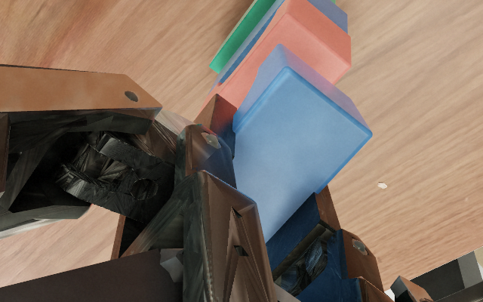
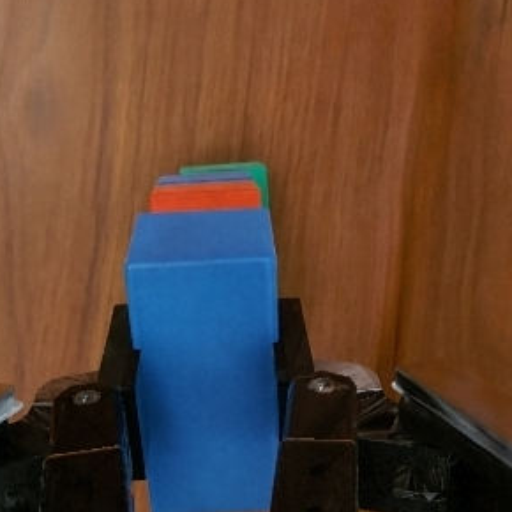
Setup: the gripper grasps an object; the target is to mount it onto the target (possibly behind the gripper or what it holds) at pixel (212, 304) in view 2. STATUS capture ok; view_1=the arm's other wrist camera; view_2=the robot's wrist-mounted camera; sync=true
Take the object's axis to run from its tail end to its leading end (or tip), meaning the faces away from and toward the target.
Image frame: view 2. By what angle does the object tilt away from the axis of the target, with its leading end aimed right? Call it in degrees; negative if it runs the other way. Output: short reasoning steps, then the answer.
Leading end at (210, 331)
20 mm back along its center line: (210, 374)
If it were straight, that would be at (211, 355)
The difference has a component of 1.6 px left
At about 4.76 px/mm, that's 1.6 / 4.76 = 0.3 mm
Its tail end leans asin(0.3 / 20) = 1° that way, so its leading end points right
Answer: 1

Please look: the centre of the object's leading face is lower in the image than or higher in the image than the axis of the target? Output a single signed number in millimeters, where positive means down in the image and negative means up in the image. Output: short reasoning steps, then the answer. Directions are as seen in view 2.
Leading end at (210, 331), target at (212, 304)
Gap along the axis ≈ 29.9 mm
Pushed straight on, it lands at (209, 304)
Its miss has a component of 0.6 px up in the image
Scale that way ≈ 3.68 px/mm
Offset = 0.6 / 3.68 = 0.2 mm
Answer: -0.2

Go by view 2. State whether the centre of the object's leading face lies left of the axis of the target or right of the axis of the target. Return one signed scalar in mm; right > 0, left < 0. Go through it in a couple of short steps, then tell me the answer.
Leading end at (210, 331), target at (212, 304)
Gap along the axis ≈ 29.9 mm
Pushed straight on, it lands at (209, 304)
Its miss has a component of 2.5 px left
Scale that way ≈ 3.77 px/mm
Offset = 2.5 / 3.77 = 0.7 mm
Answer: -0.7

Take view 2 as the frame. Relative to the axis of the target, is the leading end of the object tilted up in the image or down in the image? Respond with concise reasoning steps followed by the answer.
Leading end at (210, 331)
20 mm back along its center line: (210, 374)
If it were straight, that would be at (211, 355)
The difference has a component of 20.4 px down in the image
At about 4.57 px/mm, that's 20.4 / 4.57 = 4.5 mm
Its tail end leans asin(4.5 / 20) = 13° that way, so its leading end points up in the image
Answer: Up

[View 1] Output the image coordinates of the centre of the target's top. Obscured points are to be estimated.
(265, 100)

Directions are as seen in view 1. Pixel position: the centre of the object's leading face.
(253, 145)

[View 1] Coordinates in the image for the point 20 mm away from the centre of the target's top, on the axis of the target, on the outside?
(256, 127)

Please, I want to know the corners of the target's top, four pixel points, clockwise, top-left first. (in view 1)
(286, 11), (354, 66), (247, 174), (187, 130)

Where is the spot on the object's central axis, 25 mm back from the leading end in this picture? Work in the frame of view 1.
(254, 180)

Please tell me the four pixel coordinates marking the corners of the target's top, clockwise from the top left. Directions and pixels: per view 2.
(147, 193), (262, 187), (272, 408), (165, 415)

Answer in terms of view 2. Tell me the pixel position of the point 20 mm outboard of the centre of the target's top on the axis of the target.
(213, 322)

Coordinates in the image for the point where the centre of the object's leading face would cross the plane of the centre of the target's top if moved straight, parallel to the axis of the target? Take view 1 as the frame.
(266, 102)

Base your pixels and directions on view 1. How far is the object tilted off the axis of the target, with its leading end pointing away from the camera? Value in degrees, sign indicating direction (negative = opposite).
11

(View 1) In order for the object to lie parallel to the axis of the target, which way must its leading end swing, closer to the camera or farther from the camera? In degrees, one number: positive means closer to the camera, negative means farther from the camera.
11

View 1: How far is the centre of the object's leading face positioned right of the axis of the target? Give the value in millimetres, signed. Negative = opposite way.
0.5
